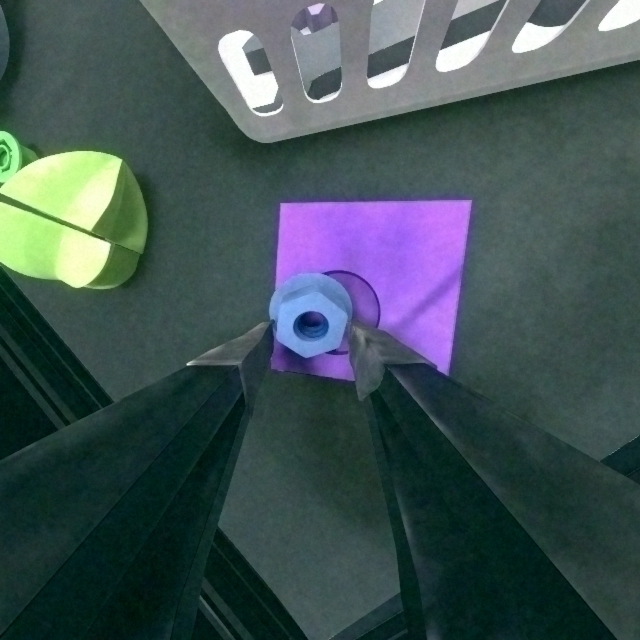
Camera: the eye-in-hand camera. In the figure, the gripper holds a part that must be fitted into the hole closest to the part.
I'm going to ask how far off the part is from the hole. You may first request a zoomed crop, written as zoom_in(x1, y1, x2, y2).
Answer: zoom_in(210, 190, 430, 410)
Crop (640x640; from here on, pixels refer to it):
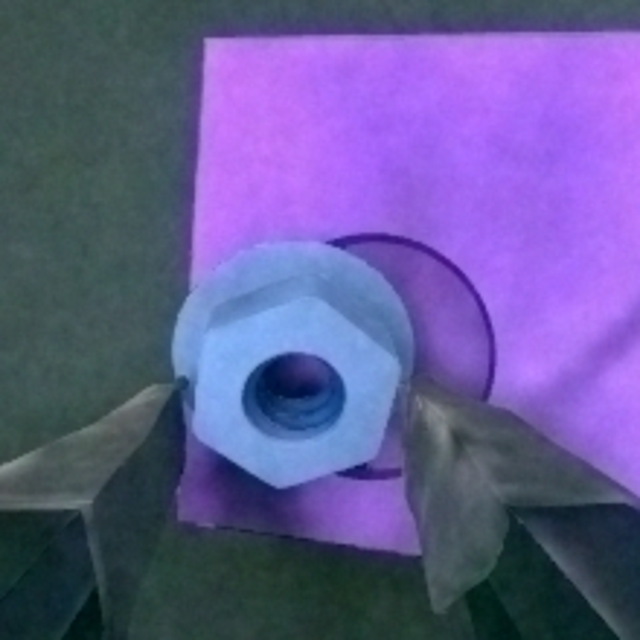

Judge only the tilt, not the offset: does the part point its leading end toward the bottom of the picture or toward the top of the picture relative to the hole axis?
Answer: Up

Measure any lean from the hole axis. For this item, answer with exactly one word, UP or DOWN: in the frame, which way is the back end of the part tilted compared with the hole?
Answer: DOWN

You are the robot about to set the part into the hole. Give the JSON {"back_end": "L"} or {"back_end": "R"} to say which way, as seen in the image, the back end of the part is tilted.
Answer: {"back_end": "R"}

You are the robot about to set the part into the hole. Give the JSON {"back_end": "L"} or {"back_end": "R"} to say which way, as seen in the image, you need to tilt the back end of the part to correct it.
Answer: {"back_end": "L"}
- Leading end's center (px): [294, 358]
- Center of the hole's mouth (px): [367, 358]
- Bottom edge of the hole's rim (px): [366, 480]
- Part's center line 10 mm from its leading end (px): [294, 391]
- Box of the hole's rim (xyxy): [249, 233, 495, 479]
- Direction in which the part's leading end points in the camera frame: [-0.04, -0.45, 0.89]

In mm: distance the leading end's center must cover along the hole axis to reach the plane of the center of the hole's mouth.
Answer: Can't tell exactly from nearly end-on: about 6 to 17 mm. A side view would settle it.
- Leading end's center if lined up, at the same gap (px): [361, 359]
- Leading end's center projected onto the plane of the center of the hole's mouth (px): [307, 357]
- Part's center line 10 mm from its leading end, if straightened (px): [277, 360]
